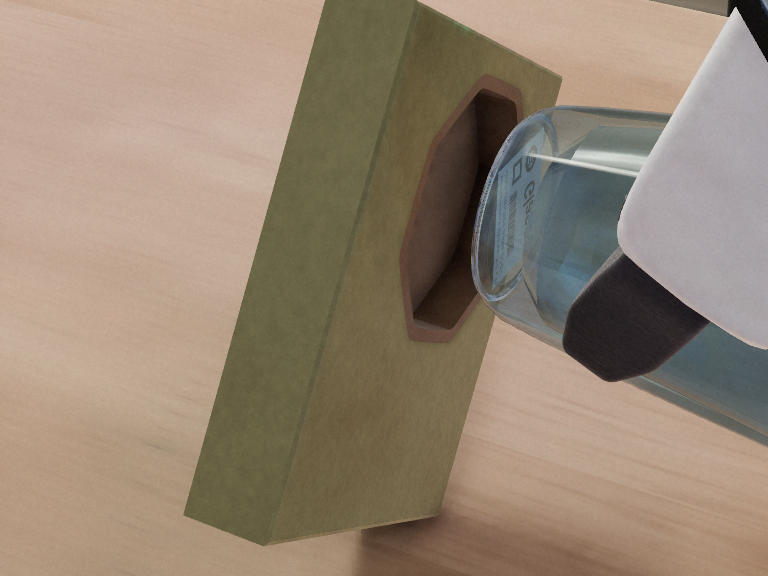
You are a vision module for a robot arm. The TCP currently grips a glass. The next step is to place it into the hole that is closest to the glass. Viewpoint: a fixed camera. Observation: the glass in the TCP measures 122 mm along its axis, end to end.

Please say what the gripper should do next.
Move the glass 4 mm toward the bottom of the picture and 22 mm toward the viewer. Then guide it straight in.
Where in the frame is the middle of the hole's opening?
(466, 212)
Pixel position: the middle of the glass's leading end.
(512, 207)
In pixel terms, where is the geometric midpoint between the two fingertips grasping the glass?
(643, 272)
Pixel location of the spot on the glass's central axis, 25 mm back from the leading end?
(608, 234)
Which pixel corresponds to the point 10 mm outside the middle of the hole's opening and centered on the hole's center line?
(505, 223)
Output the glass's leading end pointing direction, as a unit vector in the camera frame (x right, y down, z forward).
[-0.88, -0.28, 0.39]
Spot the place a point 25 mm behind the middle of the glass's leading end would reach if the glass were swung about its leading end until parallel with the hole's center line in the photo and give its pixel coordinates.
(608, 233)
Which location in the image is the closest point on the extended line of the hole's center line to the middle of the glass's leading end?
(476, 215)
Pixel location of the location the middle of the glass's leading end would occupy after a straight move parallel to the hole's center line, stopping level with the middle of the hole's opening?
(502, 204)
